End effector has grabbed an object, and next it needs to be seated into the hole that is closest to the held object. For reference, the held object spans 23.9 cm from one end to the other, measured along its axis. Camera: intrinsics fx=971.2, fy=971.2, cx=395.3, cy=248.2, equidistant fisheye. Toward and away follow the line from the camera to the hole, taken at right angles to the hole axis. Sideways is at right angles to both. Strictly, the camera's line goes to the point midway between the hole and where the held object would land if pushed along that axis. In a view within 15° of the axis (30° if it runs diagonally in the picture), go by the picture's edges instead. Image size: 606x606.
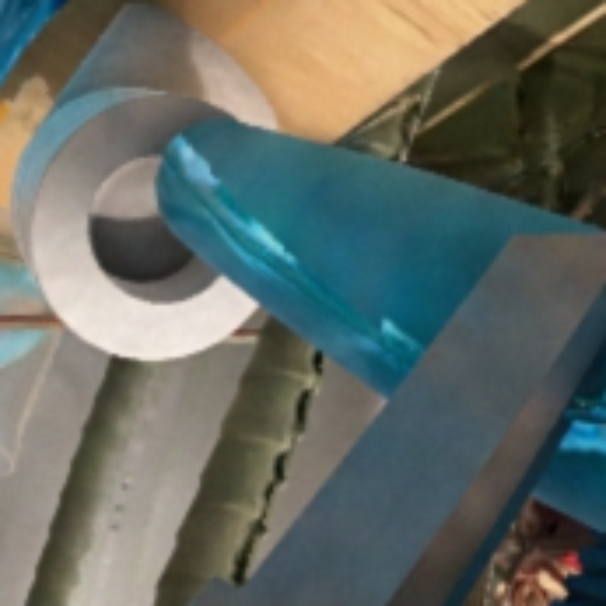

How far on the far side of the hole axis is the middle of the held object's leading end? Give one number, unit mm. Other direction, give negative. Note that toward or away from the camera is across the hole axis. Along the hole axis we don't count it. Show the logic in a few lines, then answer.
Leading end at (222, 188), hole at (163, 230)
Gap along the axis ≈ 3.0 mm
Pushed straight in, it lands at (218, 186)
Its miss has a component of 27.2 px away from the camera
Scale that way ≈ 3.58 px/mm
Offset = 27.2 / 3.58 = 7.6 mm
Answer: 7.6
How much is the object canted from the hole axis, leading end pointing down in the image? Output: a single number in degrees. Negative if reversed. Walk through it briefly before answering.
Leading end at (222, 188)
50 mm back along its center line: (292, 223)
If it were straight, that would be at (296, 220)
The difference has a component of 4.5 px down in the image
At about 4.66 px/mm, that's 4.5 / 4.66 = 1.0 mm
Its back end leans asin(1.0 / 50) = 1° that way, so its leading end points up in the image
Answer: -1
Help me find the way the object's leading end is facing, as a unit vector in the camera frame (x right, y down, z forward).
[-0.46, -0.21, 0.86]
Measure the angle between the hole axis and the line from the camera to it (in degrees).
18
